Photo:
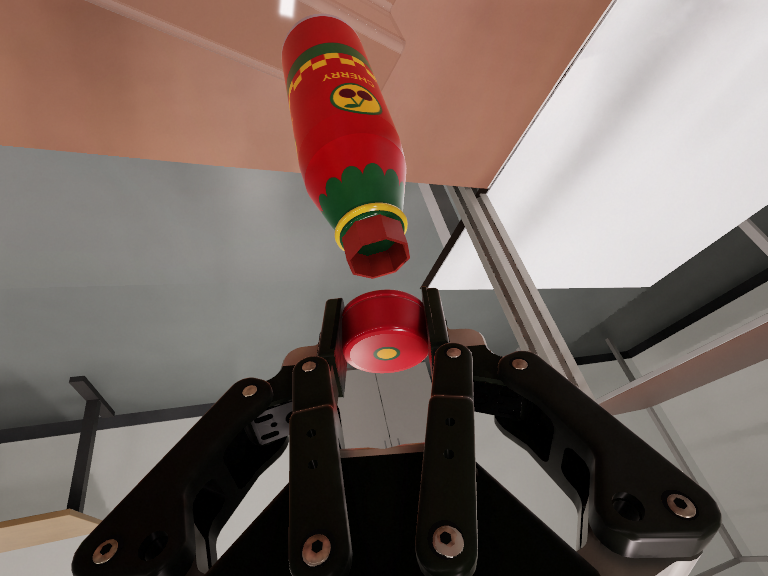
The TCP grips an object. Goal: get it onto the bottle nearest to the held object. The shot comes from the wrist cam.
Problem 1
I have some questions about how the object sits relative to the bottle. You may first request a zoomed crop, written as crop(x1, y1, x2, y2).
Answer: crop(300, 180, 480, 360)
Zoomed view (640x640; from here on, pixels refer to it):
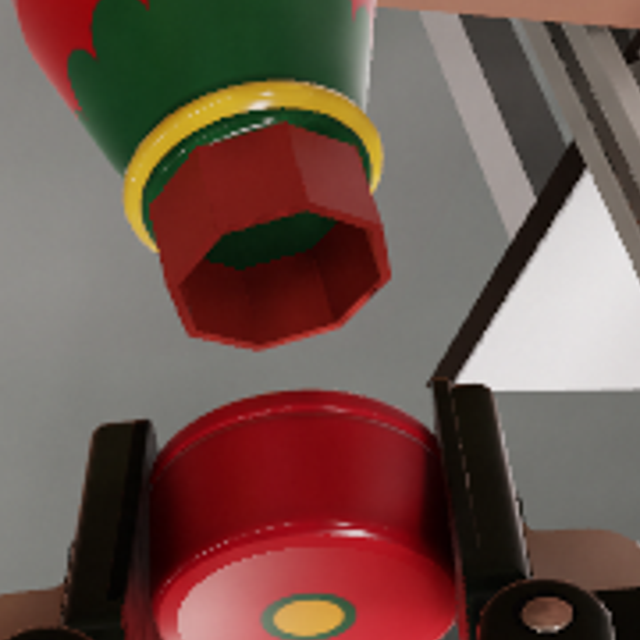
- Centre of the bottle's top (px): (282, 281)
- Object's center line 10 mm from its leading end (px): (303, 550)
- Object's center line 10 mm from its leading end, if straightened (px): (318, 553)

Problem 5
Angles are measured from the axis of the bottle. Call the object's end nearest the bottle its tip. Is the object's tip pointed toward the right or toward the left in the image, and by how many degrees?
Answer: Toward the right, 8°

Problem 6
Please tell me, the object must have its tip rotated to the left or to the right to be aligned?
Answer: To the left.

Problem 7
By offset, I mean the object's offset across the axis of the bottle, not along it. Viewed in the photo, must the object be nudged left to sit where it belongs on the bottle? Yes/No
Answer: No

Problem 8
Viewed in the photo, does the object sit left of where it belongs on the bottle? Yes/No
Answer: Yes
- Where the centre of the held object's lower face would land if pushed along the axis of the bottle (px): (250, 296)
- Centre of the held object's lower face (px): (298, 479)
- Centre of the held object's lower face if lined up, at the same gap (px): (333, 465)
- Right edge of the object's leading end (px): (448, 457)
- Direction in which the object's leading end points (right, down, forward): [-0.06, -0.77, 0.64]

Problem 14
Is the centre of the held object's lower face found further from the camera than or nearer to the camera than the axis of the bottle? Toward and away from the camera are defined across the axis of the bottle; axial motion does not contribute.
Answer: Further

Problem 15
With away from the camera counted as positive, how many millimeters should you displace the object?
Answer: -1 mm

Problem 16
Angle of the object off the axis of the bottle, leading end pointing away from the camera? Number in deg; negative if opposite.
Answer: +8
